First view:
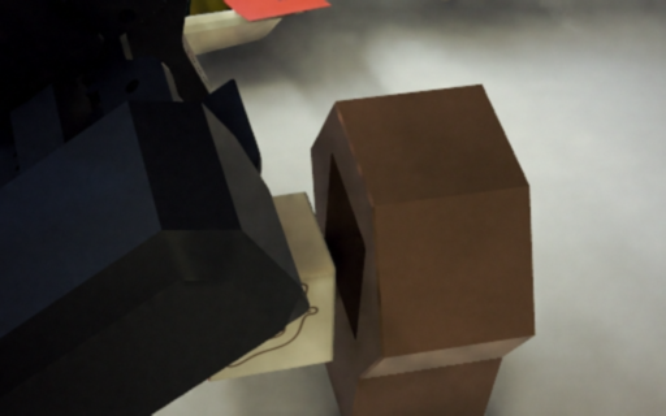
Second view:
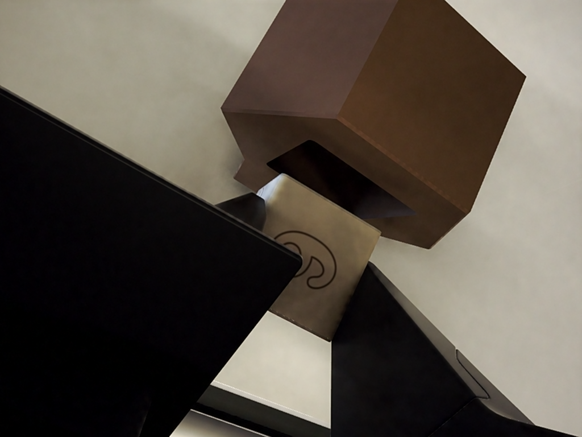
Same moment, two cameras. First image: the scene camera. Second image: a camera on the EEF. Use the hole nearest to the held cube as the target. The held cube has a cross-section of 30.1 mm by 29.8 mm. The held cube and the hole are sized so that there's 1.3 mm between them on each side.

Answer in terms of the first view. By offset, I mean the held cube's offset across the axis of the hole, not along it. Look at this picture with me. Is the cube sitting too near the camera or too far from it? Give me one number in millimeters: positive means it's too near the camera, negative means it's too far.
-5.5 mm
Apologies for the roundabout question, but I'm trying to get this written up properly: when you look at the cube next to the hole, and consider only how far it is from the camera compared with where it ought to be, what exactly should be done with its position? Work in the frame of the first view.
Move it closer to the camera
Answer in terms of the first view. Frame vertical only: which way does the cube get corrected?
Toward the top
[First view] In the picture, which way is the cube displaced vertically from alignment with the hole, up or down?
Down
